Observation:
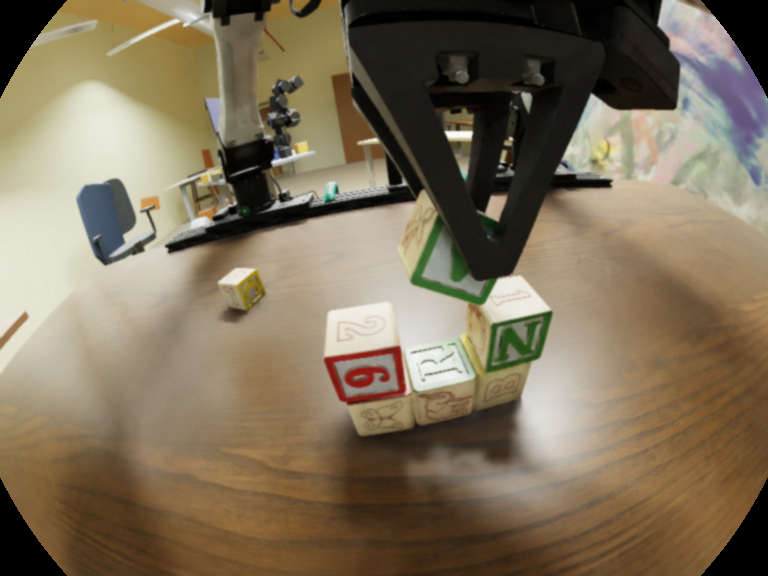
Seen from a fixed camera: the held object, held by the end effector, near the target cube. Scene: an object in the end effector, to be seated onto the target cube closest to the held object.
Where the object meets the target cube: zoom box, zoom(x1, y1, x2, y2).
zoom(310, 210, 590, 490)
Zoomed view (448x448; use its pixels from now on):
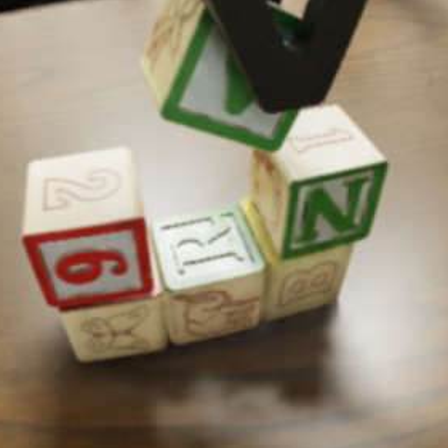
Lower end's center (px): (202, 110)
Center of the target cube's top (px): (205, 243)
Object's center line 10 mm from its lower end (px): (219, 72)
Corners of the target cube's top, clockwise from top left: (147, 219), (237, 200), (269, 269), (165, 293)
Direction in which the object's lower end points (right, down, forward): [-0.35, 0.86, 0.37]
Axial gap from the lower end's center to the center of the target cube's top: 47 mm
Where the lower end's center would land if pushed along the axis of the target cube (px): (206, 244)
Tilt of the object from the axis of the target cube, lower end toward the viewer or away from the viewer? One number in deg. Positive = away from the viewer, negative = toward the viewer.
-14
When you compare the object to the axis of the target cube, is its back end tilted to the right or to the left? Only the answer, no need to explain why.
Right
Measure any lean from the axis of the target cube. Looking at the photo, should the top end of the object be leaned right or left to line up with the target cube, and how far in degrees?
Left, 26°
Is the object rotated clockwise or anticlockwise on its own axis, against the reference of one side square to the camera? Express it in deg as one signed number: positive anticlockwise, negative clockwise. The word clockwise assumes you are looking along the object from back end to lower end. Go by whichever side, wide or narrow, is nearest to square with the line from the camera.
24
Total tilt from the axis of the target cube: 29°
